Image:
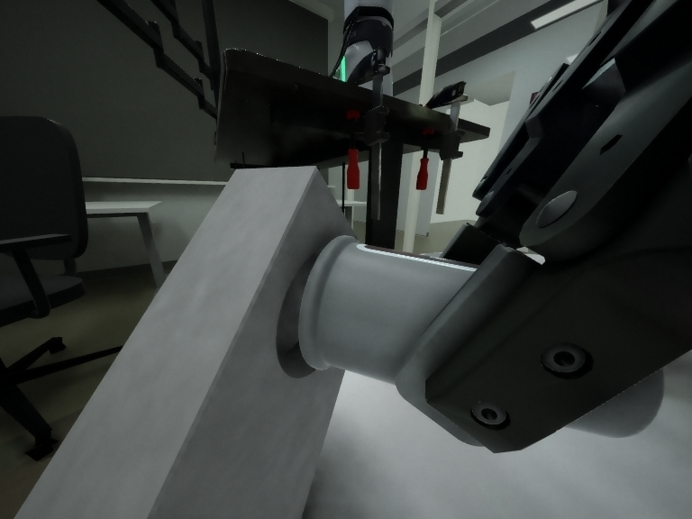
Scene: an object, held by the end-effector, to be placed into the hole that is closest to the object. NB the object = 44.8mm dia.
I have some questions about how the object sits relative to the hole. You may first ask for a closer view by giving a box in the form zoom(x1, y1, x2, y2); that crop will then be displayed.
zoom(160, 140, 470, 450)
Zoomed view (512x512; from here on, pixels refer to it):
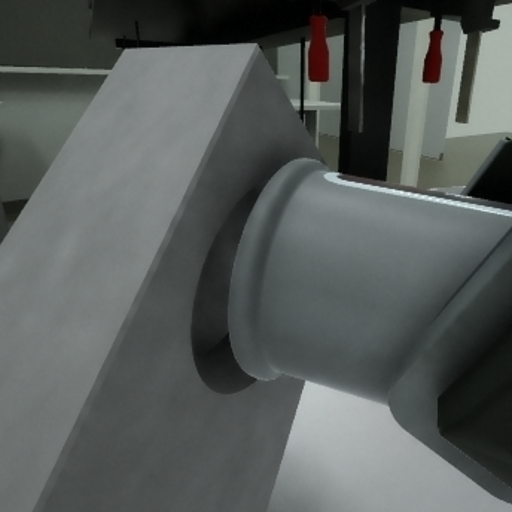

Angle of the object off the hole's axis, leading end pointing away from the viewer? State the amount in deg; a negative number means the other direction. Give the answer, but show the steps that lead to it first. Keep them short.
If it were straight, the object would be seen about 63° from end-on
It's seen about 67° from end-on
Its tail end leans 67 - 63 = 4° away from the viewer, so its leading end points toward the viewer
Answer: -4

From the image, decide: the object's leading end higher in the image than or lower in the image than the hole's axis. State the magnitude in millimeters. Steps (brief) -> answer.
Leading end at (287, 262), hole at (269, 280)
Gap along the axis ≈ 3.3 mm
Pushed straight in, it lands at (274, 258)
Its miss has a component of 22.8 px toward the top of the picture
Scale that way ≈ 4.71 px/mm
Offset = 22.8 / 4.71 = 4.8 mm
Answer: 4.8 mm higher

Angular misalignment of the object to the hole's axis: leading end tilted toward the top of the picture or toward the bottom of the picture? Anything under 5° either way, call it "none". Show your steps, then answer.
Leading end at (287, 262)
20 mm back along its center line: (380, 286)
If it were straight, that would be at (378, 287)
The difference has a component of 1.4 px toward the top of the picture
At about 5.35 px/mm, that's 1.4 / 5.35 = 0.3 mm
Its tail end leans asin(0.3 / 20) = 1° that way, so its leading end points toward the bottom of the picture
Answer: none

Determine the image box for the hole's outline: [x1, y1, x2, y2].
[191, 176, 315, 393]

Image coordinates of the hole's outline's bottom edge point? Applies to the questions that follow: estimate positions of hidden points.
(236, 392)
